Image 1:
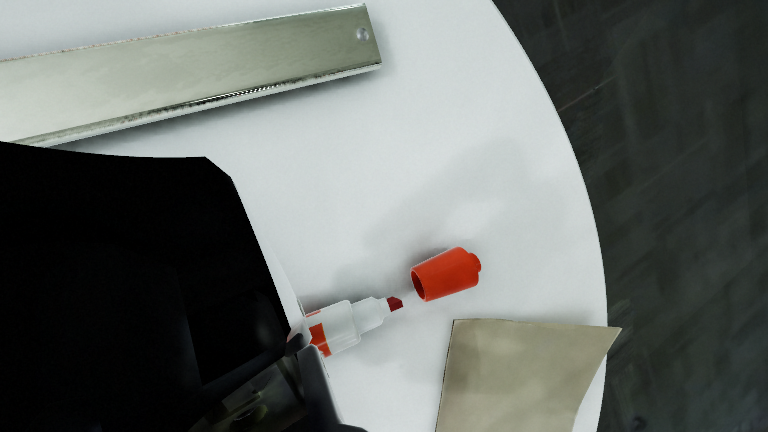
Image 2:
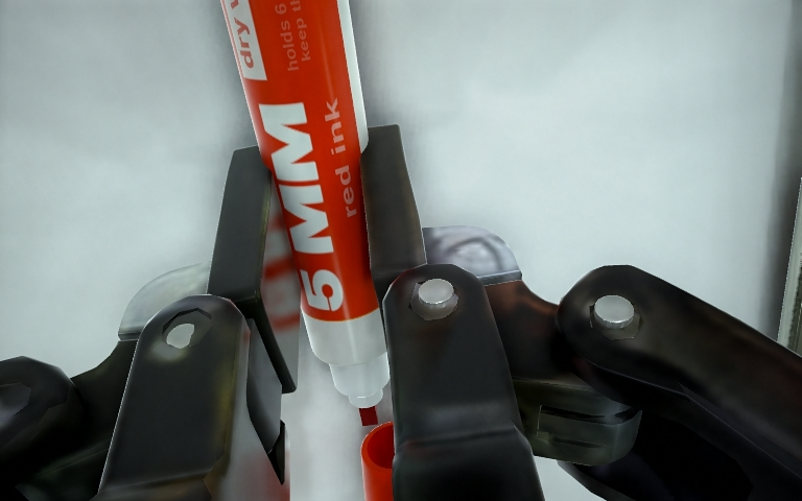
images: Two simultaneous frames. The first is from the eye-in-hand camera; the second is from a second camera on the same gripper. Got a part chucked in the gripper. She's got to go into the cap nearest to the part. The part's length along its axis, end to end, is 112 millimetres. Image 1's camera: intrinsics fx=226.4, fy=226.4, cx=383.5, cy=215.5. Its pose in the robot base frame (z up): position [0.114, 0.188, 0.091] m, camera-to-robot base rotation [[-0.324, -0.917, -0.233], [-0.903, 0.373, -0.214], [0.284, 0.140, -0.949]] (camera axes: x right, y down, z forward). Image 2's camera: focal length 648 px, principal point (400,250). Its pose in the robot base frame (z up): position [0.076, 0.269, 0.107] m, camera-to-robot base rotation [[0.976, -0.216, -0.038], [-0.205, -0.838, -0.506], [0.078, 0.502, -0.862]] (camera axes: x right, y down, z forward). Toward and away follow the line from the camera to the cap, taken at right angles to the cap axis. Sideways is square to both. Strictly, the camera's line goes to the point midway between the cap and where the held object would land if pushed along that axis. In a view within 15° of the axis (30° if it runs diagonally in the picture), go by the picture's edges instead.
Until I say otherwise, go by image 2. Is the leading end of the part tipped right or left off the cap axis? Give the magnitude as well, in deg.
0°

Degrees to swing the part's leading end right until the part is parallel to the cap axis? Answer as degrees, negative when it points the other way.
0

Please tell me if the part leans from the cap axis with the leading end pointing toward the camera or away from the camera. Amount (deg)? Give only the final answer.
1° toward

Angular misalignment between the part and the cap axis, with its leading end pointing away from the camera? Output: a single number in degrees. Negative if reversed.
-1
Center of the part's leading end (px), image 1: (401,301)
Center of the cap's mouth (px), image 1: (417,284)
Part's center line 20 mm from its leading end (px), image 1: (354,321)
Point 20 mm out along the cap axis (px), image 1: (372,303)
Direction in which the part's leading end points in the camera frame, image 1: [0.93, -0.30, 0.23]
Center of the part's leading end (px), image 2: (370,419)
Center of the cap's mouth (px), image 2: (395,445)
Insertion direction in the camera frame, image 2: [0.12, 0.85, 0.51]
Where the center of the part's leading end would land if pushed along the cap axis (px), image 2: (376,449)
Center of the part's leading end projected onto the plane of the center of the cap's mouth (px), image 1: (419,293)

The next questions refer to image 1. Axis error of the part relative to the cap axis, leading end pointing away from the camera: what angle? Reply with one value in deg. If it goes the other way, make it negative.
-1
